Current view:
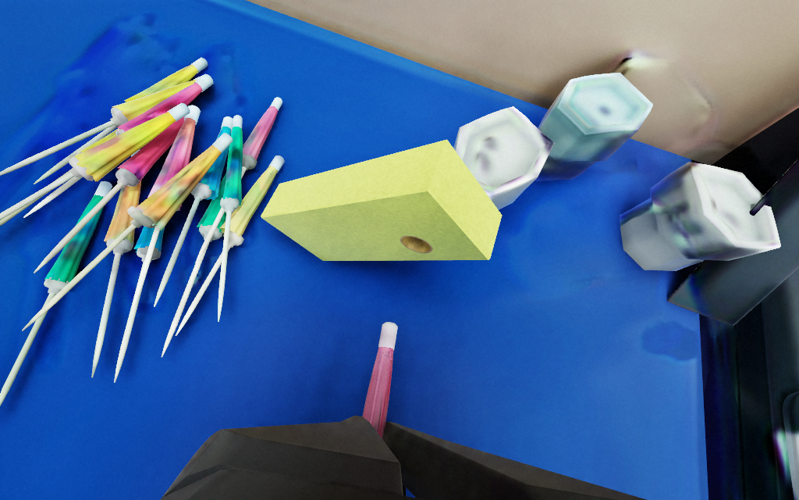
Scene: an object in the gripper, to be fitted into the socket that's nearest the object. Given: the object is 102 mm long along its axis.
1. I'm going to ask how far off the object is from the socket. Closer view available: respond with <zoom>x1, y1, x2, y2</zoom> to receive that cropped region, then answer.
<zoom>300, 210, 550, 460</zoom>
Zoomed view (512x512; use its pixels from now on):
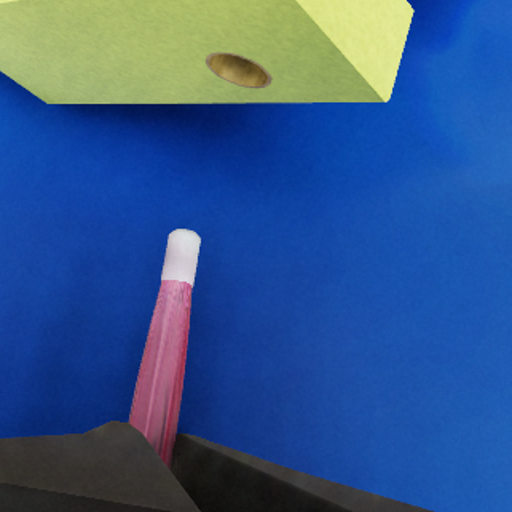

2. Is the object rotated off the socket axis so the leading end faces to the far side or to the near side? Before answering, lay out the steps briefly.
If it were straight, the object would be seen about 77° from end-on
It's seen about 73° from end-on
Its rear end leans 77 - 73 = 4° to the near side, so its leading end points to the far side
=> Far side

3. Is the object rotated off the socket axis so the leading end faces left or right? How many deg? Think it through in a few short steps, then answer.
Leading end at [186, 231]
20 mm back along its center line: [162, 364]
If it were straight, that would be at [139, 359]
The difference has a component of 23.6 px right
At about 6.88 px/mm, that's 23.6 / 6.88 = 3.4 mm
Its rear end leans asin(3.4 / 20) = 10° that way, so its leading end points left
=> Left, 10°

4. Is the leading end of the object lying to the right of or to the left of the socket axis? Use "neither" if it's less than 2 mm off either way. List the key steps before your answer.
Leading end at [186, 231], socket at [238, 70]
Gap along the axis ≈ 29.1 mm
Pushed straight in, it lands at [243, 72]
Its miss has a component of 5.6 px right
Scale that way ≈ 5.84 px/mm
Offset = 5.6 / 5.84 = 1.0 mm
=> neither
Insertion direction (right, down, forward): [0.33, -0.86, 0.39]
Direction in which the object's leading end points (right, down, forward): [0.16, -0.87, 0.46]
